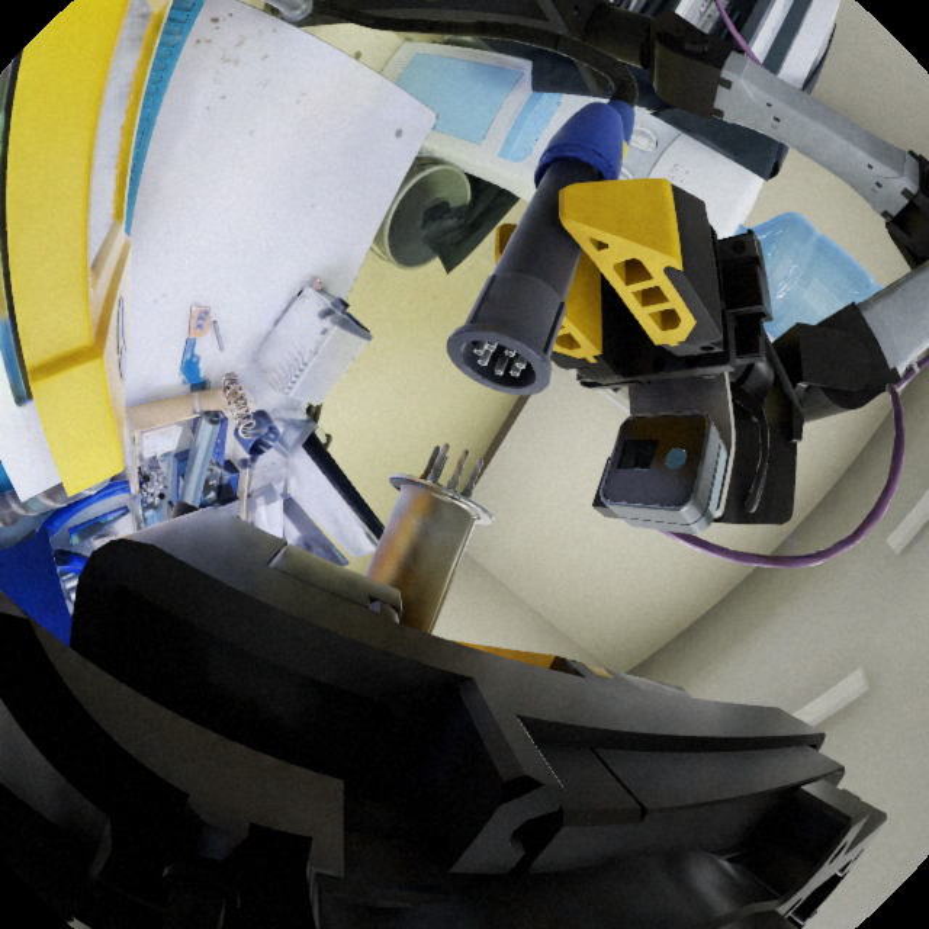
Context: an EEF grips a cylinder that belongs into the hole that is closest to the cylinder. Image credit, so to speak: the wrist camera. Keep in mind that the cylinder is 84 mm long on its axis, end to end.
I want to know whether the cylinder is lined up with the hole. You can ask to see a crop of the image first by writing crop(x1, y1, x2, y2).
crop(200, 250, 630, 680)
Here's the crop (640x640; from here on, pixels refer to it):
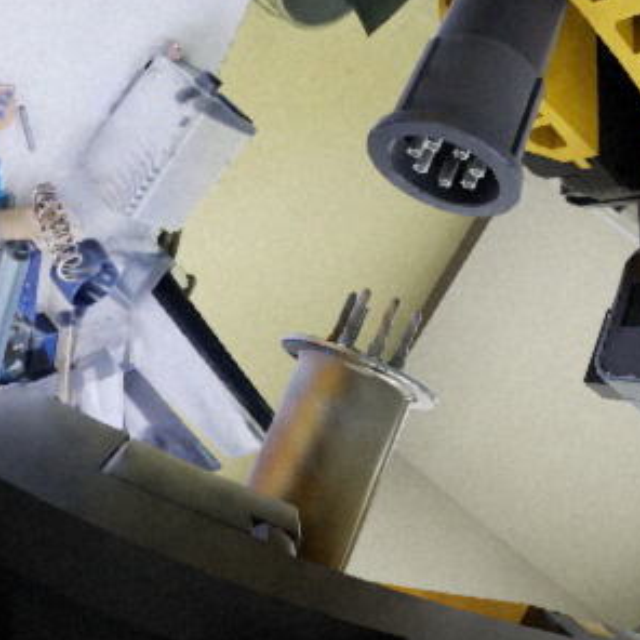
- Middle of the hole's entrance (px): (442, 173)
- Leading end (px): (386, 305)
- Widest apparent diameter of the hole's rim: 117 px
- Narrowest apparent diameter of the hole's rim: 56 px
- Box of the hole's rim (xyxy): [387, 136, 497, 205]
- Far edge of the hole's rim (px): (432, 197)
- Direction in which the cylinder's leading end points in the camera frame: [0.36, -0.89, 0.28]
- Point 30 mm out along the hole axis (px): (379, 321)
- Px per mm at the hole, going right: 5.5
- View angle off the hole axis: 61 deg
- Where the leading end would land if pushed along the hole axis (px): (436, 188)
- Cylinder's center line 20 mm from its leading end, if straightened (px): (343, 409)
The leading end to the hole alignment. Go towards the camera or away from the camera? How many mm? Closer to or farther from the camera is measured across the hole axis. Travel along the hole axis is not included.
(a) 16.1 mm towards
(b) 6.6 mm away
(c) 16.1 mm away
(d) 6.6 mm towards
d
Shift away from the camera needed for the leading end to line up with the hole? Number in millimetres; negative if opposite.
-6.6
